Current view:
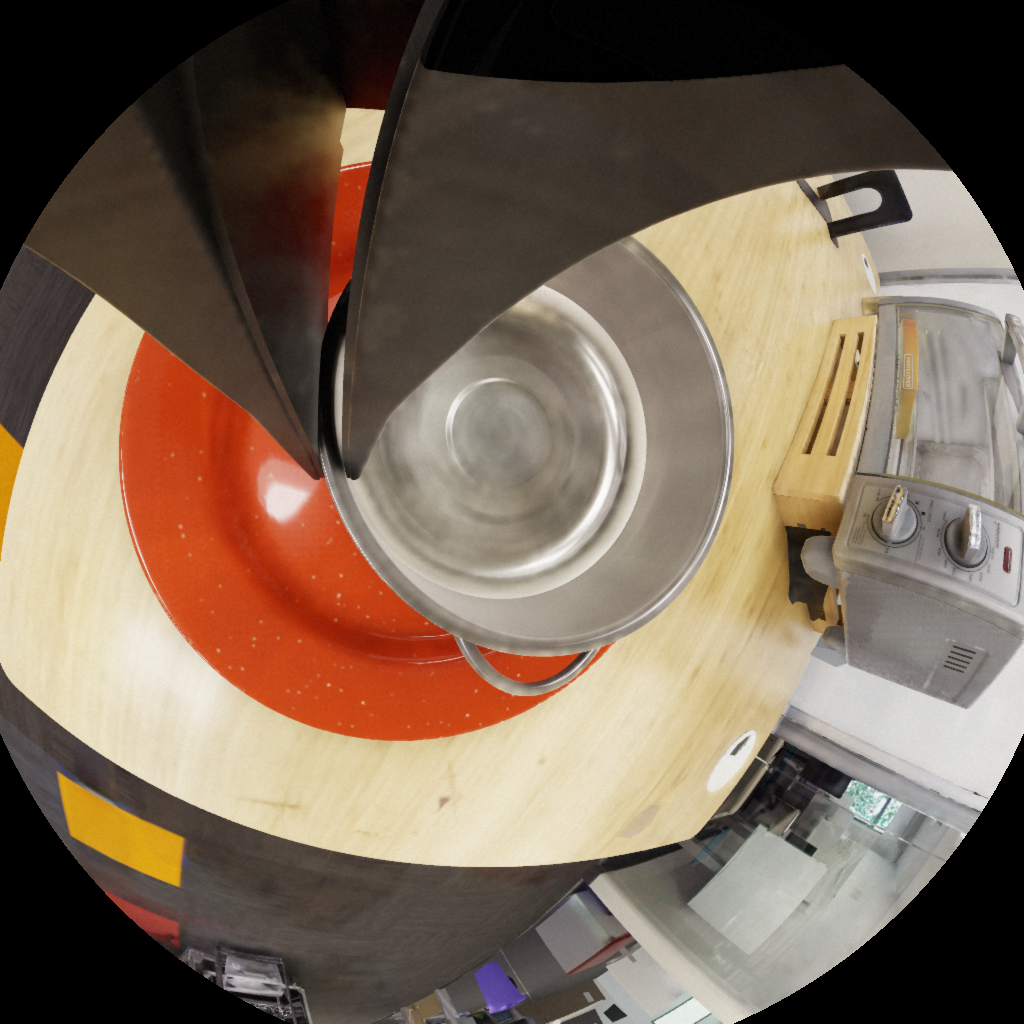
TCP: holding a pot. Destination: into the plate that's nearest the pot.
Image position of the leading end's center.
(502, 433)

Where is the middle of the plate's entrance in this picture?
(445, 441)

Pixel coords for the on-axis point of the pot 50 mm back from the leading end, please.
(579, 407)

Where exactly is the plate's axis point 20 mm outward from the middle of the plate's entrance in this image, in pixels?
(460, 439)

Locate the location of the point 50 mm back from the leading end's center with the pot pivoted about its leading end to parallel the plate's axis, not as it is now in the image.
(580, 424)

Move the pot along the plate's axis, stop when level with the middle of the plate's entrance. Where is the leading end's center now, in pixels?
(495, 434)

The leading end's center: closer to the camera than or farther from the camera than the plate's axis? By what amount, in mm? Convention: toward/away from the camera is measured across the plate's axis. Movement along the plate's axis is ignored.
Farther, 20 mm

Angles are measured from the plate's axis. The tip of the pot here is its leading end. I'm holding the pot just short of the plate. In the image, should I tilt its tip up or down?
Up
